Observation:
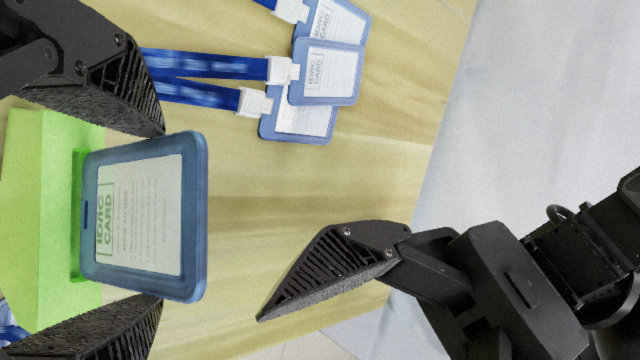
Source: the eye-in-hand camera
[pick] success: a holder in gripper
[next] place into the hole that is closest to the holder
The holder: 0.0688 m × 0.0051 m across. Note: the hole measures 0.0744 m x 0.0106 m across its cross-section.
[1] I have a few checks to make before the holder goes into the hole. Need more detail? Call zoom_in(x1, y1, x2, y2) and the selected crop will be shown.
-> zoom_in(0, 90, 230, 320)
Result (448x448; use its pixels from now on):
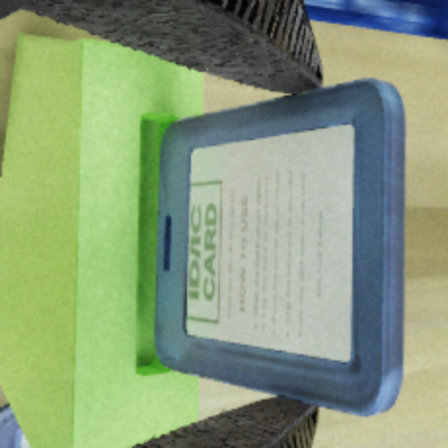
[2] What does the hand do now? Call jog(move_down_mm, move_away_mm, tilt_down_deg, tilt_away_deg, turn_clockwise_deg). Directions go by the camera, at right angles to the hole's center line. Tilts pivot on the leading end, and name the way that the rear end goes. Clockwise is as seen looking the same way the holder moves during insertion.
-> jog(-0.2, -0.7, 0, -2, -1)
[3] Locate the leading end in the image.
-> (165, 243)
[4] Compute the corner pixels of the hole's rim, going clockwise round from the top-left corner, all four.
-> (140, 111), (180, 115), (176, 371), (135, 377)
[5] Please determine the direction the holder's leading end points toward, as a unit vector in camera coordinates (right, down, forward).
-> [-0.77, 0.05, 0.63]
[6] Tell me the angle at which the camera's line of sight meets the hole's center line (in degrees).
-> 19
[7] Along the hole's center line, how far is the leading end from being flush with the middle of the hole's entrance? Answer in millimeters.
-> 3.0 mm
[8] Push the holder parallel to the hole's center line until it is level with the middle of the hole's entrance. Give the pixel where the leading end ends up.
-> (161, 243)
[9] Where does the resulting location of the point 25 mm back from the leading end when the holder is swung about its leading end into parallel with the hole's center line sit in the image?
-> (201, 243)
